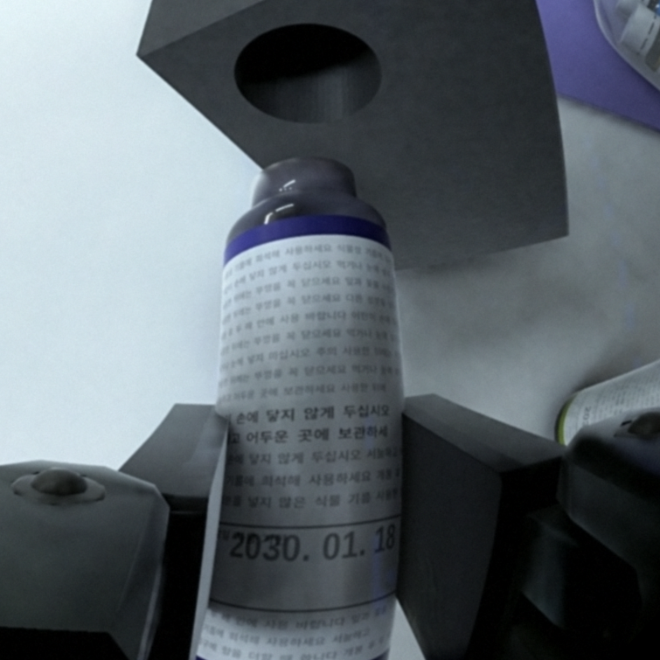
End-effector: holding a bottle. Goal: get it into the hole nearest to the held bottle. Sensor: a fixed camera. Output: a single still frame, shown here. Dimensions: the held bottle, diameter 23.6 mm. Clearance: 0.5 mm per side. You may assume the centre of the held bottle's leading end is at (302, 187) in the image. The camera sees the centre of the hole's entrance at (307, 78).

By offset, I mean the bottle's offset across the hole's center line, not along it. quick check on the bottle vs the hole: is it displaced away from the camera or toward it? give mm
away from the camera, 3.9 mm
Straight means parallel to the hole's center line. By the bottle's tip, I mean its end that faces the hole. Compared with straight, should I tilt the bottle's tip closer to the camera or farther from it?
Closer to the camera.
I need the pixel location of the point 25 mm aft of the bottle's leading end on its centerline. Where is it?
(310, 352)
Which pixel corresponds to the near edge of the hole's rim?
(308, 23)
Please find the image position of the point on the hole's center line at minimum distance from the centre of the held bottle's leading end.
(304, 174)
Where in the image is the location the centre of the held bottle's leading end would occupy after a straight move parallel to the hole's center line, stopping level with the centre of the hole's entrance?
(306, 93)
